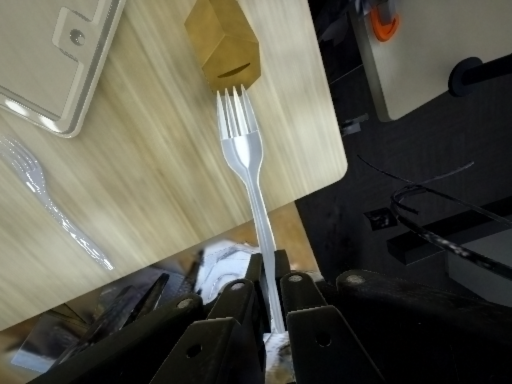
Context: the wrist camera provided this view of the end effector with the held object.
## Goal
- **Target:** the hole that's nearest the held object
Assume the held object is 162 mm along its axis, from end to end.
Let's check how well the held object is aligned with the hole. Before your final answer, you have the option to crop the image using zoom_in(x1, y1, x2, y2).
zoom_in(150, 50, 330, 230)
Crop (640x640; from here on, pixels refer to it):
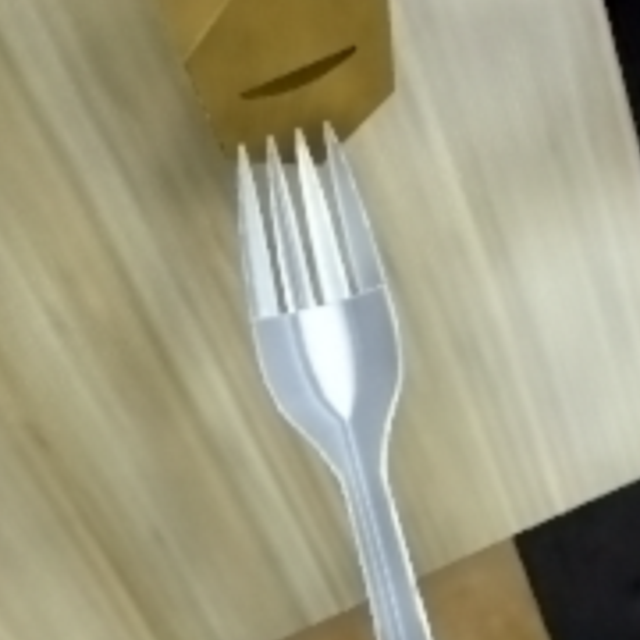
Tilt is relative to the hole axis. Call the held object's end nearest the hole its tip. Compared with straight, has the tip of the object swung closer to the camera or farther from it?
closer
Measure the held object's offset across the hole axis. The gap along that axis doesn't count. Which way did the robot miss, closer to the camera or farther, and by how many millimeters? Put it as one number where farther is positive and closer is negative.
+4.0 mm
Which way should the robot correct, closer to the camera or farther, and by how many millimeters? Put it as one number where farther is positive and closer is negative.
-4.0 mm
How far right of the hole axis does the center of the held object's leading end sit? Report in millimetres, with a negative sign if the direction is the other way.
-7.0
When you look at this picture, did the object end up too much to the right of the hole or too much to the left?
left
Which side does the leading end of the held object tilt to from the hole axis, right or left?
right
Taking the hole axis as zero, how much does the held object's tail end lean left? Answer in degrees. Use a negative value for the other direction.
10.5
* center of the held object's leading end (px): (283, 131)
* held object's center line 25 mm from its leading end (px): (309, 252)
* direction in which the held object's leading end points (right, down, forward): [-0.22, -0.97, 0.09]
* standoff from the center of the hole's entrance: 4.5 mm
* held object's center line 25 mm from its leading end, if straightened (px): (328, 235)
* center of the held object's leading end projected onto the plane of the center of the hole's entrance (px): (275, 113)
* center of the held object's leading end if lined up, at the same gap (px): (308, 96)
